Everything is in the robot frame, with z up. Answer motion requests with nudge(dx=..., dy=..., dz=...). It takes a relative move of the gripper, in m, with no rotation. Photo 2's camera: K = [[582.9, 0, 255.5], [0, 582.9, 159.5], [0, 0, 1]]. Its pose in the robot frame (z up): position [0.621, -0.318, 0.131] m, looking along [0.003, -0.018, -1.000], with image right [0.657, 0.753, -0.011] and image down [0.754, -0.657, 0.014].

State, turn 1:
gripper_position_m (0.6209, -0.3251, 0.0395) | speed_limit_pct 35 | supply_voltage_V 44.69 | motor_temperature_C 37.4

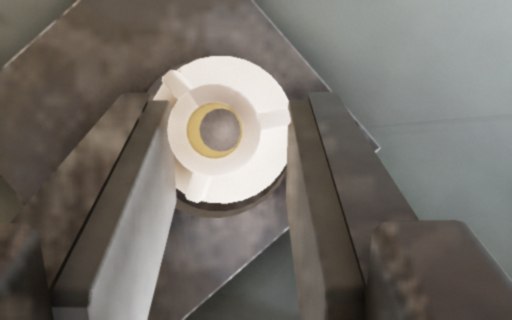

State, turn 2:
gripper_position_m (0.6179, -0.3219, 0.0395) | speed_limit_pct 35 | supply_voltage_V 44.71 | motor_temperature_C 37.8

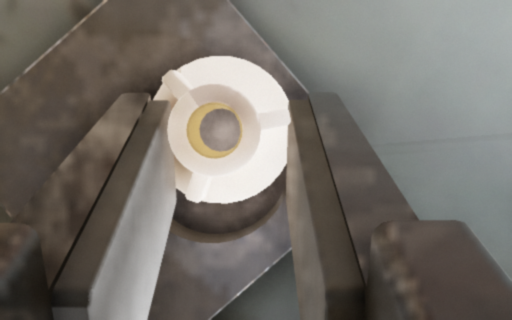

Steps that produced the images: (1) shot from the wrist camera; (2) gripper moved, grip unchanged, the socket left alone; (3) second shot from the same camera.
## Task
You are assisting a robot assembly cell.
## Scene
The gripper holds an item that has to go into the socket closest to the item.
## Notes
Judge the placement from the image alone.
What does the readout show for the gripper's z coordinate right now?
0.0395
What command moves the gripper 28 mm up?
nudge(dx=0.0000, dy=0.0000, dz=0.0280)
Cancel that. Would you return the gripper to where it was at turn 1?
nudge(dx=0.0030, dy=-0.0032, dz=0.0000)
